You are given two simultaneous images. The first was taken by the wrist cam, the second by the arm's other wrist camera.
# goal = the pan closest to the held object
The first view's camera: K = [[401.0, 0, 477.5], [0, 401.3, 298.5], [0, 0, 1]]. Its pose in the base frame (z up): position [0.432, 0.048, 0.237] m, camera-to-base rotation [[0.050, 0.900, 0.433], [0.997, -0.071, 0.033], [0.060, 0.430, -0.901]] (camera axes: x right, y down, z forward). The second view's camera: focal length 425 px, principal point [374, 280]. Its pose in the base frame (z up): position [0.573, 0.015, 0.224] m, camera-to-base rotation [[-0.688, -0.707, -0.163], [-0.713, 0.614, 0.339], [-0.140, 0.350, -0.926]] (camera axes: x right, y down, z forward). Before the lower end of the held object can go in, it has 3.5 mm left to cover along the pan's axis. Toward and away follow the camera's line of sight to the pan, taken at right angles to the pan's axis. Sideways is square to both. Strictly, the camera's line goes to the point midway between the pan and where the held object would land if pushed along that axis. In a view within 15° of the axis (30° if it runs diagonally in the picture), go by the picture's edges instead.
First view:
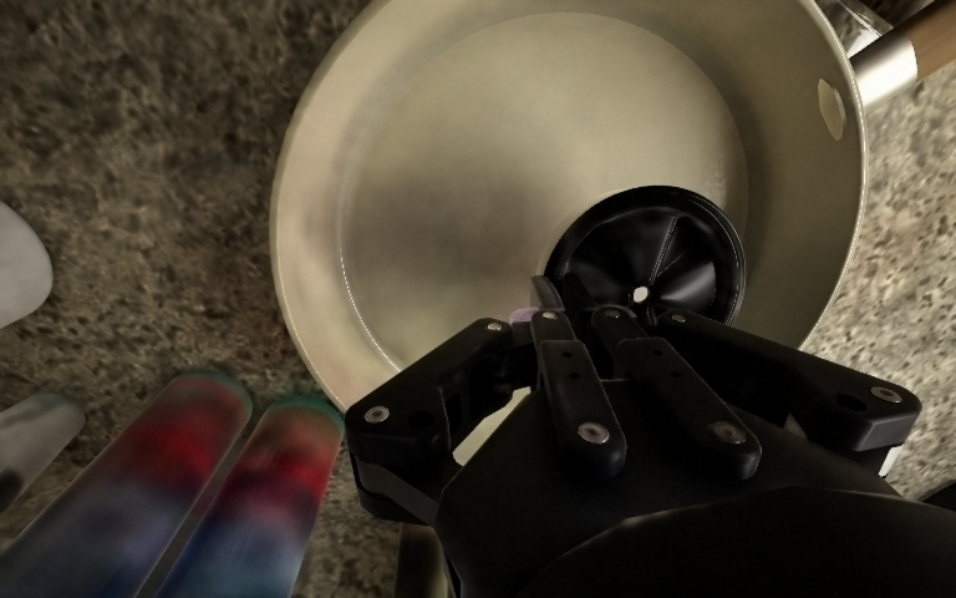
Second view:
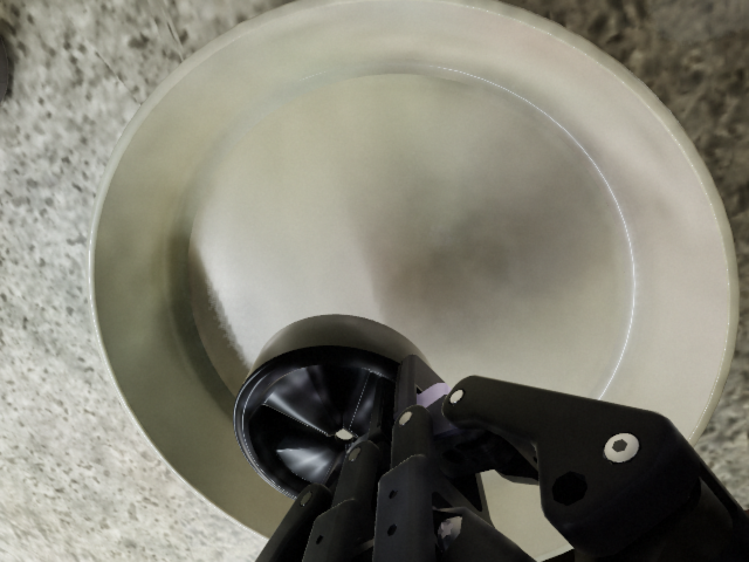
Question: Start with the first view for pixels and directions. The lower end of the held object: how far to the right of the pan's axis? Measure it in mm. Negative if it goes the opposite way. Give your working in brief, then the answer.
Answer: Leading end at [621, 281], pan at [571, 286]
Gap along the axis ≈ 3.5 mm
Pushed straight in, it lands at [618, 278]
Its miss has a component of 41.8 px to the right
Scale that way ≈ 2.07 px/mm
Offset = 41.8 / 2.07 = 20.2 mm
=> 20.2

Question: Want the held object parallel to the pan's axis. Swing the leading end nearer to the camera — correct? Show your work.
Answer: Leading end at [621, 281]
20 mm back along its center line: [638, 295]
If it were straight, that would be at [638, 298]
The difference has a component of 2.9 px nearer to the camera
At about 1.89 px/mm, that's 2.9 / 1.89 = 1.5 mm
Its back end leans asin(1.5 / 20) = 4° that way, so its leading end points further from the camera
=> yes
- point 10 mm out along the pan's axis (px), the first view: [577, 294]
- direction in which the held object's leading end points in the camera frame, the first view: [-0.03, -0.36, 0.93]
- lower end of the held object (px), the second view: [345, 394]
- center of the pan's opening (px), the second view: [379, 358]
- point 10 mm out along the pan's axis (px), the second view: [376, 370]
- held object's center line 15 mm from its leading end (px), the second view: [341, 416]
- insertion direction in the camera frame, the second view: [0.14, -0.35, 0.93]
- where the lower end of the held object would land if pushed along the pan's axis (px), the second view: [347, 390]
